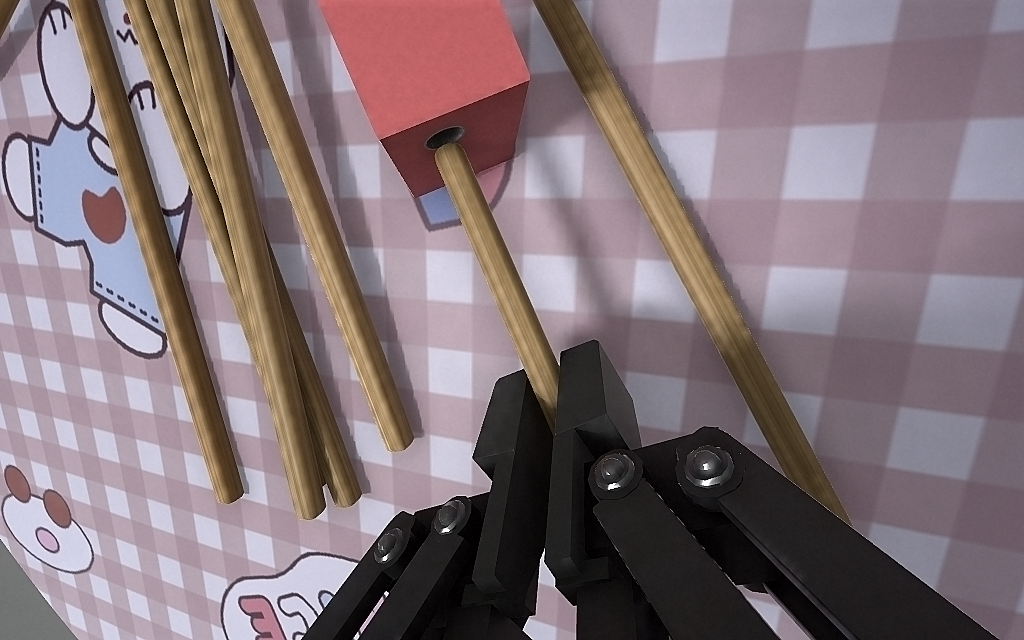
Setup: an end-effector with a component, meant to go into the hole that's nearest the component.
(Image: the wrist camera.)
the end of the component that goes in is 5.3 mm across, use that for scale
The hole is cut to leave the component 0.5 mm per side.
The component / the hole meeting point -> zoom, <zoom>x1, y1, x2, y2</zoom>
<zoom>320, 80, 570, 330</zoom>
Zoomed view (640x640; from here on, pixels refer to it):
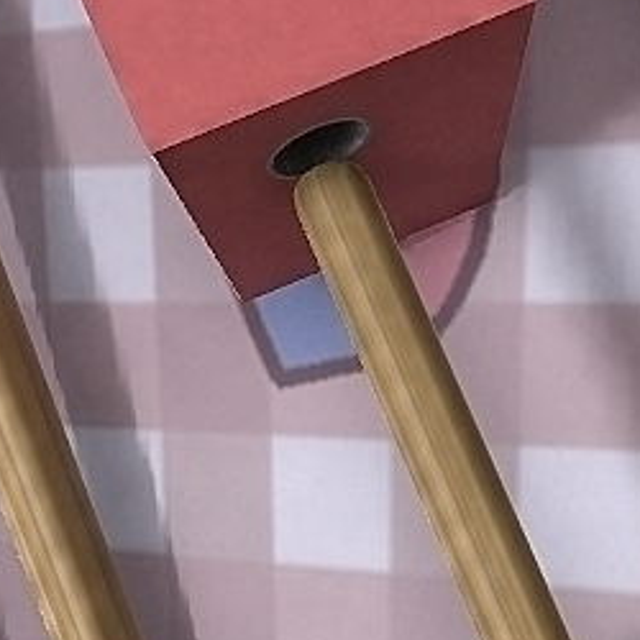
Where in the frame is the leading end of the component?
x=323, y=174
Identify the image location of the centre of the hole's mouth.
x=320, y=149
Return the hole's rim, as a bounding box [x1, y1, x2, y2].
[272, 120, 367, 175]
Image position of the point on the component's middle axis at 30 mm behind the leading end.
x=506, y=595
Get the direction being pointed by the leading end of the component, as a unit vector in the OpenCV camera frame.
[-0.40, -0.91, -0.08]
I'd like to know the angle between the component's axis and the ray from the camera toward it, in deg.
71°
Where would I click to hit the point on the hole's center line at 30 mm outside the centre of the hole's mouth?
x=509, y=593
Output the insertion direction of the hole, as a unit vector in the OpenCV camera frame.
[-0.39, -0.92, -0.06]
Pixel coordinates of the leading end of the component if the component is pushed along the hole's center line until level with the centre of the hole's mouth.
x=321, y=170
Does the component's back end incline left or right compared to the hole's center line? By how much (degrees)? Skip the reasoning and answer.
0°
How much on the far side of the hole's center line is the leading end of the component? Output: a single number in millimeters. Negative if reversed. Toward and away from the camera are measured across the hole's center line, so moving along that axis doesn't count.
3.3
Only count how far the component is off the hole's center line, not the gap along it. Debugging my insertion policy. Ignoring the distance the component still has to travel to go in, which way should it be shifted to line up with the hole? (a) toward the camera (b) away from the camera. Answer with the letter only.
a
